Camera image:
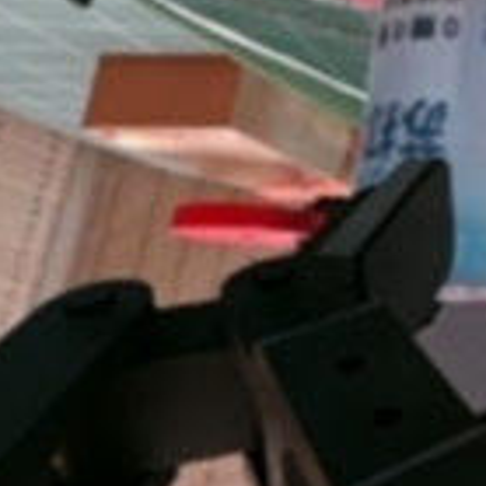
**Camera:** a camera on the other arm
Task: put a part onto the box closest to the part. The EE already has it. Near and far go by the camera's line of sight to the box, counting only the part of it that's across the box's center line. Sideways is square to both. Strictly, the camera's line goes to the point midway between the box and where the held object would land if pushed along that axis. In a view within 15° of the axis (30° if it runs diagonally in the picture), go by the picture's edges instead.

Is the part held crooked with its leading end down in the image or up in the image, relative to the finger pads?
Up
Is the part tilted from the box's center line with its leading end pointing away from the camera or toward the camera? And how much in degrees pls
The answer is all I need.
0°
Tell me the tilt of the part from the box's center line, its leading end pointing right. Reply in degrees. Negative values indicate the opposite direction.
0
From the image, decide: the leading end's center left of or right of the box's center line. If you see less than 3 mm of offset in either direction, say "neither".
Right
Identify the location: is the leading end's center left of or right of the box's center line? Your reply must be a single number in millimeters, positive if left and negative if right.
-7.3
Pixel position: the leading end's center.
(255, 214)
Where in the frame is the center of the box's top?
(251, 170)
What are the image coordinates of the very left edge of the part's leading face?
(173, 208)
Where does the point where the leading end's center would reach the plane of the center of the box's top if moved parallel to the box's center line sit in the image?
(263, 172)
